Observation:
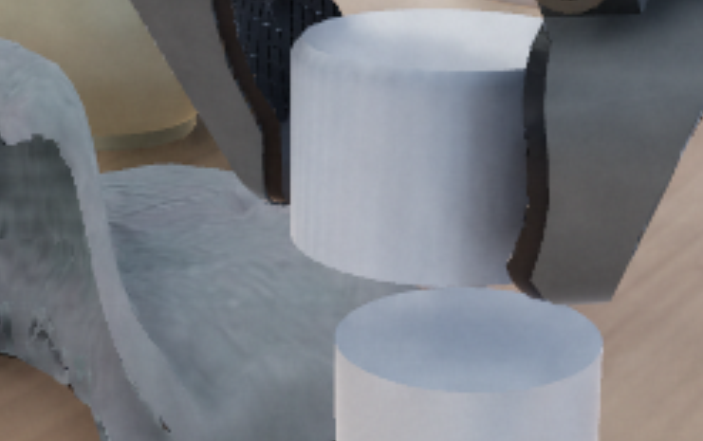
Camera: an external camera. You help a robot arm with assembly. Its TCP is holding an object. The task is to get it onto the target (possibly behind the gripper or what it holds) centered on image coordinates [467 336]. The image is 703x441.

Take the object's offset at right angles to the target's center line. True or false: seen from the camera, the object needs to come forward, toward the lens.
True
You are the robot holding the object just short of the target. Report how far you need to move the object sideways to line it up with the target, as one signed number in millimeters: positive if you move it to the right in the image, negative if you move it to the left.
+3 mm
